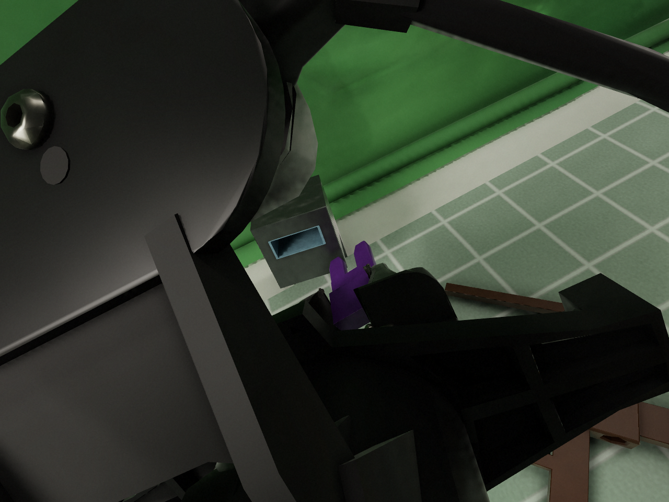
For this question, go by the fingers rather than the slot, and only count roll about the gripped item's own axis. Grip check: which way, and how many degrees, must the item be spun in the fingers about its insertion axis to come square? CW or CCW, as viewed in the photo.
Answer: CW 8°
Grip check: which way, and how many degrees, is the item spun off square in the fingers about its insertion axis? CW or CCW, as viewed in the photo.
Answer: CCW 8°
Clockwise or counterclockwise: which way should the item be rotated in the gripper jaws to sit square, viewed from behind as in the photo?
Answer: Clockwise
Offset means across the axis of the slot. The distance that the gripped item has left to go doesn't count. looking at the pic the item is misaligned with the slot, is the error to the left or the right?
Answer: to the right
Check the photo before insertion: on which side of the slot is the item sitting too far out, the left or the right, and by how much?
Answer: The right, 27 mm
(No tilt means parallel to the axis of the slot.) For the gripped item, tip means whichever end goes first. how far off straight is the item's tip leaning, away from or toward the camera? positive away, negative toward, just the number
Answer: -4°
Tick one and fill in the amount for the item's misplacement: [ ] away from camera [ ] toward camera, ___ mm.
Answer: Away from camera, 10 mm
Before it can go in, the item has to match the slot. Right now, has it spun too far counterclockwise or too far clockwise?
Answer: counterclockwise
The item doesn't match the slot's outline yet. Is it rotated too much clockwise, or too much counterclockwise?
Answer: It's rotated too much counterclockwise.
